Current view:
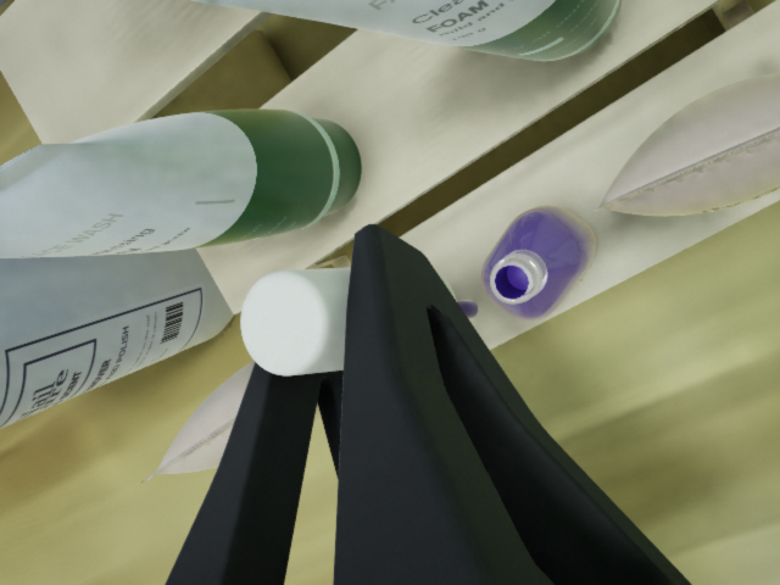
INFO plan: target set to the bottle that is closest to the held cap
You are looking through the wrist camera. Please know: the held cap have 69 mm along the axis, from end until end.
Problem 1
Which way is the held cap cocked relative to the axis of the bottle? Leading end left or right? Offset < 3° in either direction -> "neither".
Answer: Right
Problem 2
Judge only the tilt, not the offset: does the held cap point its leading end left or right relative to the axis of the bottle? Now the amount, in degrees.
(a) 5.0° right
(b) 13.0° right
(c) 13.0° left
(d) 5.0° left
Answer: a
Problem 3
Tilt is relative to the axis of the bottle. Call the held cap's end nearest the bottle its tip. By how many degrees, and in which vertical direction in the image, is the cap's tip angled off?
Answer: 10.5° down
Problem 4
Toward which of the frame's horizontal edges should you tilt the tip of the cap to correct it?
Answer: Toward the top edge
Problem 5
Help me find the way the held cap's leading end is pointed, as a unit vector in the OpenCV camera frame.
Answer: [0.46, -0.01, 0.89]
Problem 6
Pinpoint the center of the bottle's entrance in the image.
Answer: [511, 282]
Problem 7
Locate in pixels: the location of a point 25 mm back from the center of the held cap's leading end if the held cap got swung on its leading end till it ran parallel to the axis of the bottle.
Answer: [430, 339]
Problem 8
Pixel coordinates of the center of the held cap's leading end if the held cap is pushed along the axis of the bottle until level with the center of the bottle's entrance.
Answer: [524, 270]
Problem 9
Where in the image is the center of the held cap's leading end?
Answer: [471, 309]
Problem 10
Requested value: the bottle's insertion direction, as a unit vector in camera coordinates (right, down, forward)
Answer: [0.39, -0.20, 0.90]
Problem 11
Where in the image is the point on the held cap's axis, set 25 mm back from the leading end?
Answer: [420, 312]
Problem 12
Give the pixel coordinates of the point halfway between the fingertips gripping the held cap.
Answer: [349, 272]
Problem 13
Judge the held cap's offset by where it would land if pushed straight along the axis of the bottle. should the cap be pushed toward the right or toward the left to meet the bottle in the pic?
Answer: toward the left
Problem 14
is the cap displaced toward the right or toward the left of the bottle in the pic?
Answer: toward the right
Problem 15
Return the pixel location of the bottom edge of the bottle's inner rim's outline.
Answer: [510, 299]
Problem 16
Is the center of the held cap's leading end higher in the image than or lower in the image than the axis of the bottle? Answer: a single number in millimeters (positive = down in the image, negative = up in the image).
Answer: -3.4
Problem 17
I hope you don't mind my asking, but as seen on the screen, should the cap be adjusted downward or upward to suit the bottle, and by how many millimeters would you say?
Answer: Downward, 3.4 mm
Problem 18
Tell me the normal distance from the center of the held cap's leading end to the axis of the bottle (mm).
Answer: 4.8
